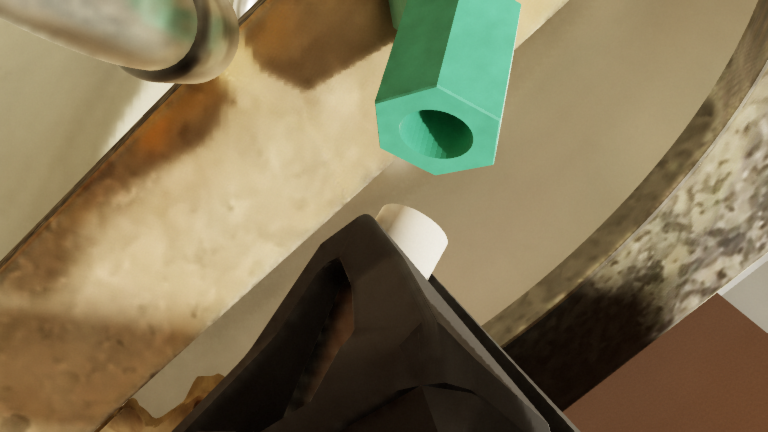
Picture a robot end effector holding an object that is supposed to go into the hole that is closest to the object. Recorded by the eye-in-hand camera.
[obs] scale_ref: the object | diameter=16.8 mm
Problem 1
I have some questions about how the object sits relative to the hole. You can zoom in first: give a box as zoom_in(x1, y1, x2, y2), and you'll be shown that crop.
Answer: zoom_in(200, 0, 620, 420)
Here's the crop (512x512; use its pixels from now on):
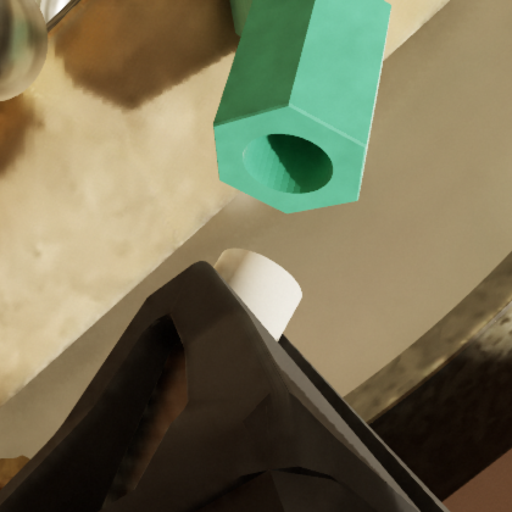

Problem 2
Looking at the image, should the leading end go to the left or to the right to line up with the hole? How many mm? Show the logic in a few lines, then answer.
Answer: Leading end at (260, 276), hole at (287, 165)
Gap along the axis ≈ 27.0 mm
Pushed straight in, it lands at (288, 164)
Its miss has a component of 0.8 px to the right
Scale that way ≈ 4.92 px/mm
Offset = 0.8 / 4.92 = 0.2 mm
So: 0.2 mm left

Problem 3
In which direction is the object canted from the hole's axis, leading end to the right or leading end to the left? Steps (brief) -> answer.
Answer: Leading end at (260, 276)
20 mm back along its center line: (208, 367)
If it were straight, that would be at (236, 375)
The difference has a component of 30.1 px to the left
At about 5.76 px/mm, that's 30.1 / 5.76 = 5.2 mm
Its rear end leans asin(5.2 / 20) = 15° that way, so its leading end points to the right
So: right

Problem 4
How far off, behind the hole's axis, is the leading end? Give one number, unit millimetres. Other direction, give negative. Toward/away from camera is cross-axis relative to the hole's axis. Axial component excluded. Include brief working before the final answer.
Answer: Leading end at (260, 276), hole at (287, 165)
Gap along the axis ≈ 27.0 mm
Pushed straight in, it lands at (288, 164)
Its miss has a component of 0.6 px toward the viewer
Scale that way ≈ 3.07 px/mm
Offset = 0.6 / 3.07 = 0.2 mm
So: -0.2

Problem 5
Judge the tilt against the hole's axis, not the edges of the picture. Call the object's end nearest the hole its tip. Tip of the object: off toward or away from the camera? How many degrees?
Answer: Toward, 5°

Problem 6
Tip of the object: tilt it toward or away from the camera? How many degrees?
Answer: Away, 5°
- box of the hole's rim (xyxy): [242, 133, 332, 193]
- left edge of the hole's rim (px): (242, 154)
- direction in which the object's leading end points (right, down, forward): [0.48, -0.78, 0.40]
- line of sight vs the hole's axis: 52°
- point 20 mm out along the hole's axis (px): (267, 246)
